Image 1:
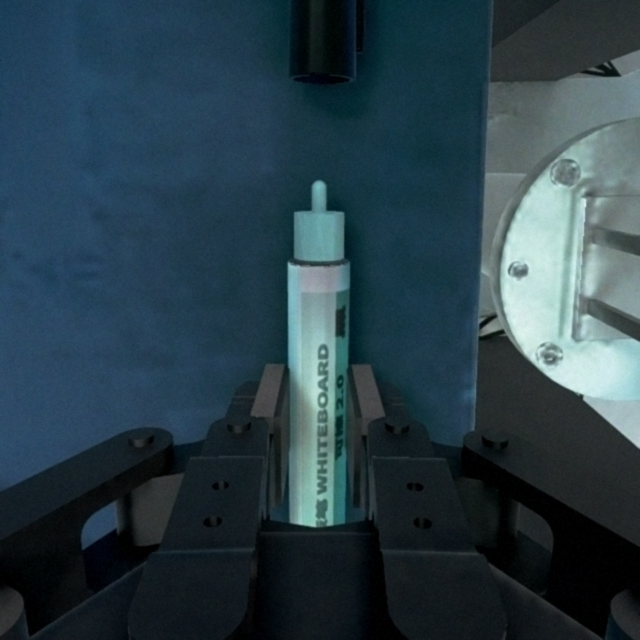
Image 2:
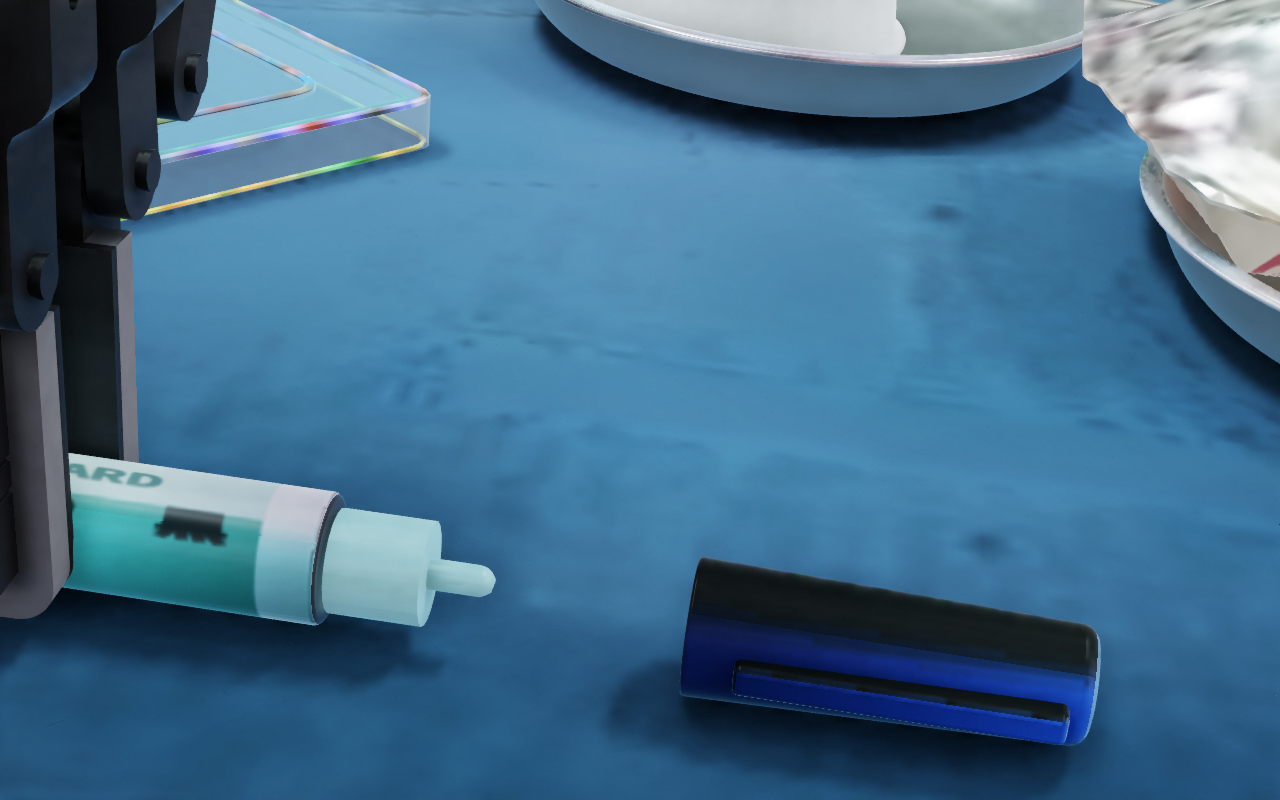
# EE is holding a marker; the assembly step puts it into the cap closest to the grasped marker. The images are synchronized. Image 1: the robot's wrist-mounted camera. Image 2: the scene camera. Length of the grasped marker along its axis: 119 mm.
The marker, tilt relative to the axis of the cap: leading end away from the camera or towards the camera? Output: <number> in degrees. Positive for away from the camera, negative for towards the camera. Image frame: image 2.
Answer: 0

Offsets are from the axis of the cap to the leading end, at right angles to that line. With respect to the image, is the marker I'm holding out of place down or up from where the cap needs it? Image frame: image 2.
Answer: up

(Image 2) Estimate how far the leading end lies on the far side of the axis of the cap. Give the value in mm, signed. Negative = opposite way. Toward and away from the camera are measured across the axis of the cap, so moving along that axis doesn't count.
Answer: -0.5

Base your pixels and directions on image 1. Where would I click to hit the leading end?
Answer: [319, 180]

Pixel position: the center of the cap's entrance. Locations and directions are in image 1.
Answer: [321, 79]

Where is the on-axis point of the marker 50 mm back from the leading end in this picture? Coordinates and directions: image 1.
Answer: [318, 372]

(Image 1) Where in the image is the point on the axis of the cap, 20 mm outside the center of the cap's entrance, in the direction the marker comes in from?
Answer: [320, 166]

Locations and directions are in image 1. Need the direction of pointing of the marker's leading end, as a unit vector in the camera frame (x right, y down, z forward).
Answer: [0.00, -0.97, -0.25]

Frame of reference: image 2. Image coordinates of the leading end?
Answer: [495, 583]

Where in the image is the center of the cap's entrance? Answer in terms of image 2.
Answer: [690, 625]

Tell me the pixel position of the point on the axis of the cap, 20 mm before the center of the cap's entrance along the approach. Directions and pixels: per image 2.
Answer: [521, 600]

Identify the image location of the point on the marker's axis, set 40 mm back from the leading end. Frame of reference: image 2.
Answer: [165, 535]

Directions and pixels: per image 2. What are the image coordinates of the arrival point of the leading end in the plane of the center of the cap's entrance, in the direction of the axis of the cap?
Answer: [692, 613]

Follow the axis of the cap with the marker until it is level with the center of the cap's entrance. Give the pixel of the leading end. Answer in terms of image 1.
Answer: [320, 78]
